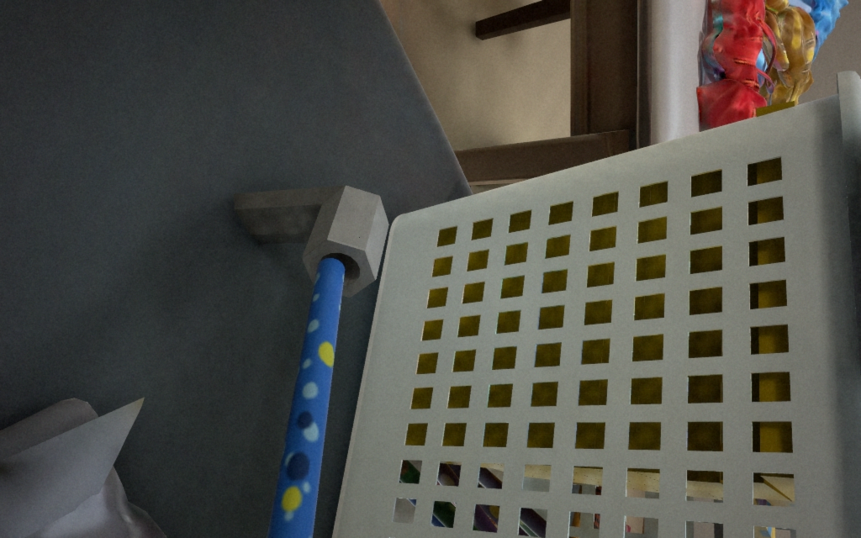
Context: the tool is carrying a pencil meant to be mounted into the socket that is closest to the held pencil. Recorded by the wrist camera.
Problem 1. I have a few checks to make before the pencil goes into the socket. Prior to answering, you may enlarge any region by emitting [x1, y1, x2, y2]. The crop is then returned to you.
[220, 200, 400, 380]
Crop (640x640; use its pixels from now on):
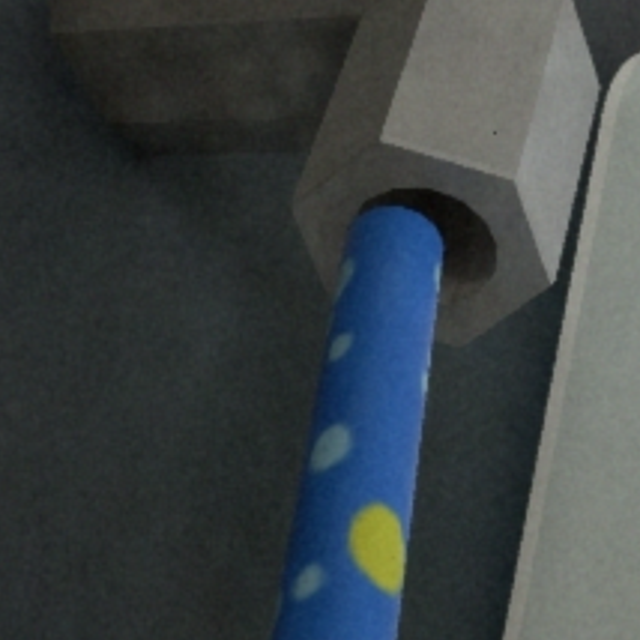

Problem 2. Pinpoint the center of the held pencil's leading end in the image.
[393, 247]

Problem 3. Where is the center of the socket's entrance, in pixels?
[422, 247]

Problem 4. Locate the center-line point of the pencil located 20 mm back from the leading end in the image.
[367, 417]

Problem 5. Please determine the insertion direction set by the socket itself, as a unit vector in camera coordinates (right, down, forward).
[0.09, -0.62, 0.78]

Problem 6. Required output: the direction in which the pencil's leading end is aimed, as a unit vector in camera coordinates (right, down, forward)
[-0.04, -0.53, 0.84]

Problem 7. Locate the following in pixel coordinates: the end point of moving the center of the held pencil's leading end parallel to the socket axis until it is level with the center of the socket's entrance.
[401, 223]

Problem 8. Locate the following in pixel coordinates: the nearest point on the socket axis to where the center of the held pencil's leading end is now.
[414, 271]

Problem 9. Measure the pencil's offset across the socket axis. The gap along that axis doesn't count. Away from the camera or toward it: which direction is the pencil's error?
Toward the camera.

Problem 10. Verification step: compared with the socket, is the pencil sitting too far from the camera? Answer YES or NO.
NO

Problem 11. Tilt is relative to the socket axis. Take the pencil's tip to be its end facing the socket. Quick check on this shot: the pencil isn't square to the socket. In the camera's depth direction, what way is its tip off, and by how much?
Away from the camera, 8°

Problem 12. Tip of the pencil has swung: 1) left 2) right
1

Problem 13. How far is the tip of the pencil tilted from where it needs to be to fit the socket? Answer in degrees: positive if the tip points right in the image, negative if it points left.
-5°
